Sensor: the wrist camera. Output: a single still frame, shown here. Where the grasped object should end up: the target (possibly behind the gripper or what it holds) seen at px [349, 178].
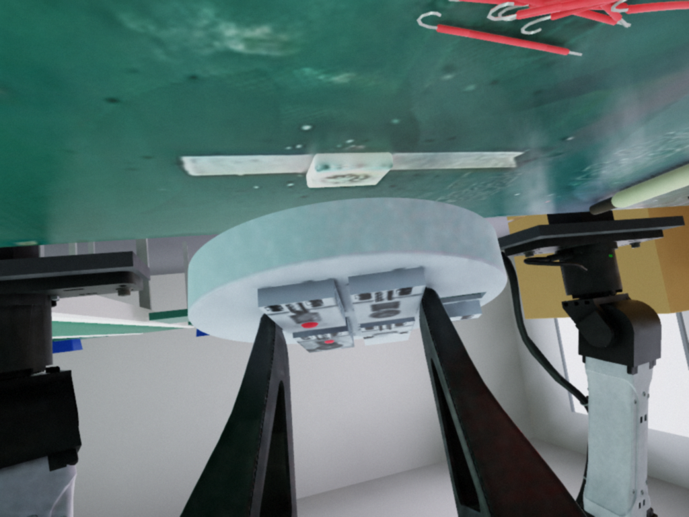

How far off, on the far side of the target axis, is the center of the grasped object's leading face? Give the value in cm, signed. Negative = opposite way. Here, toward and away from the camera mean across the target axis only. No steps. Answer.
-0.78
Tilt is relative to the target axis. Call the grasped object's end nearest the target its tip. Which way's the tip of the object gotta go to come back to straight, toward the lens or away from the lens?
Toward
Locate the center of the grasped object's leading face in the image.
(347, 272)
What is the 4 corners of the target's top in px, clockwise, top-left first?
(316, 168), (396, 166), (376, 186), (305, 189)
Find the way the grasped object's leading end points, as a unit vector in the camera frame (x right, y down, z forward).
[-0.11, -0.93, 0.36]
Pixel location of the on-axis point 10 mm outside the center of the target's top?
(352, 203)
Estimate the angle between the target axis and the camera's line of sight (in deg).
72°
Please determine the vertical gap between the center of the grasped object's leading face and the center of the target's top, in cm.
3.75 cm
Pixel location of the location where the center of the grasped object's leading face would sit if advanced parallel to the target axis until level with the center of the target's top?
(335, 173)
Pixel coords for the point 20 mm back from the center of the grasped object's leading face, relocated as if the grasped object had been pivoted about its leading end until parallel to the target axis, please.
(354, 328)
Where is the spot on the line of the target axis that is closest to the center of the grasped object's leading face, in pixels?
(361, 272)
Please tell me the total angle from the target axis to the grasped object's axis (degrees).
14°
